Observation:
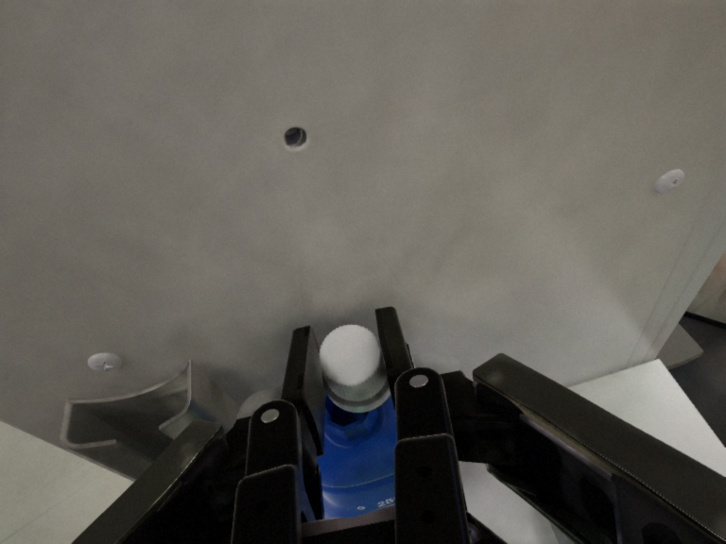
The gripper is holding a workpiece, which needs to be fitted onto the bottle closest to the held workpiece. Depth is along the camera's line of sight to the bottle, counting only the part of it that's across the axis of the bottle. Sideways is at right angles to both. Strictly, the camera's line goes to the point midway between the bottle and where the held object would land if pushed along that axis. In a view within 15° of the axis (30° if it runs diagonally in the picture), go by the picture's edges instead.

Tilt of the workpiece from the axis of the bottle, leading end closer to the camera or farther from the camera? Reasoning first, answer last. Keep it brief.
If it were straight, the workpiece would be seen about 28° from end-on
It's seen about 19° from end-on
Its upper end leans 28 - 19 = 9° closer to the camera, so its leading end points farther from the camera
Answer: farther
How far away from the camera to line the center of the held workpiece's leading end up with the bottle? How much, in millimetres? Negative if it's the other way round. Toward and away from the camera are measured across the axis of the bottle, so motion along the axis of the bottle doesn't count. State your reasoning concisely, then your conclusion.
Leading end at (359, 375), bottle at (345, 403)
Gap along the axis ≈ 11.2 mm
Pushed straight on, it lands at (365, 389)
Its miss has a component of 3.0 px farther from the camera
Scale that way ≈ 2.56 px/mm
Offset = 3.0 / 2.56 = 1.2 mm
Answer: -1.2
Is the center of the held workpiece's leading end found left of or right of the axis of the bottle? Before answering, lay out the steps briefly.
Leading end at (359, 375), bottle at (345, 403)
Gap along the axis ≈ 11.2 mm
Pushed straight on, it lands at (365, 389)
Its miss has a component of 23.7 px right
Scale that way ≈ 2.8 px/mm
Offset = 23.7 / 2.8 = 8.5 mm
Answer: right
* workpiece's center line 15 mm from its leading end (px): (352, 362)
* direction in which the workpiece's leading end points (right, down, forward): [0.13, 0.48, 0.87]
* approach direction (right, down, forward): [0.19, 0.60, 0.78]
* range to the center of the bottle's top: 17.6 cm
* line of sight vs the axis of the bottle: 26°
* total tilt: 9°
